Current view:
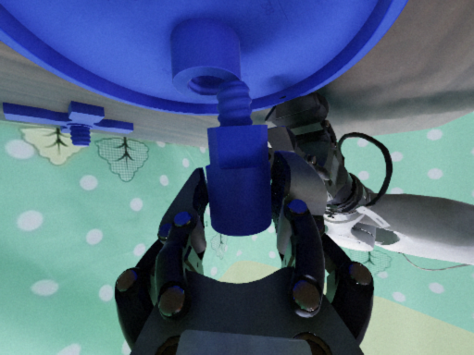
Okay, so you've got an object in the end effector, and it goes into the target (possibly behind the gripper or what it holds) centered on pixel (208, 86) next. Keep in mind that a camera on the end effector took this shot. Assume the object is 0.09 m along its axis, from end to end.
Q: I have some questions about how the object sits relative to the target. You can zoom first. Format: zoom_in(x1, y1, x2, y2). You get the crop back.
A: zoom_in(140, 10, 350, 220)
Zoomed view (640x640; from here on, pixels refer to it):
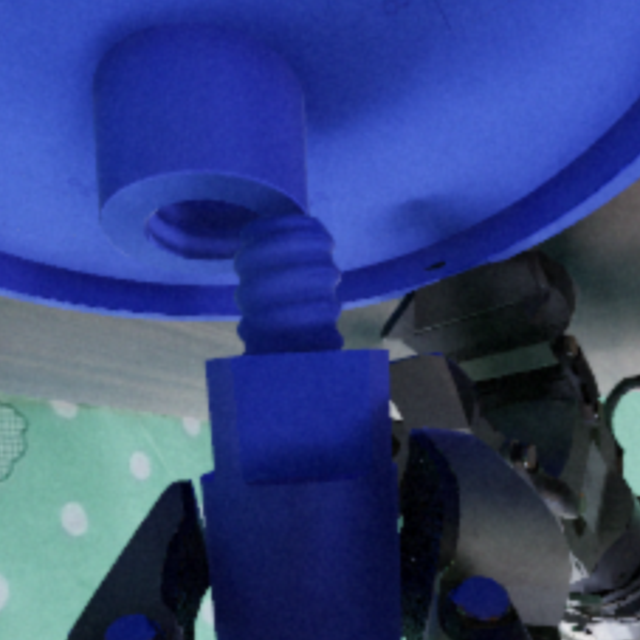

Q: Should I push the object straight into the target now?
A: Not yet. Tilt the object's rear end 10° towards the camera, pivoting on its leading end. Shift the object 15.5 mm left and 6.9 mm away from the camera. Then push it straight in.
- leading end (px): (283, 227)
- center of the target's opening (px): (209, 234)
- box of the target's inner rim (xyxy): [147, 201, 269, 260]
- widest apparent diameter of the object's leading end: 87 px
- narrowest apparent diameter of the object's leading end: 28 px
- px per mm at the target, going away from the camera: 2.3
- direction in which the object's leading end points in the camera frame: [-0.06, -0.98, -0.20]
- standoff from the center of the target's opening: 2.1 mm
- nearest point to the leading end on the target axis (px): (209, 244)
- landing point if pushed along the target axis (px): (282, 216)
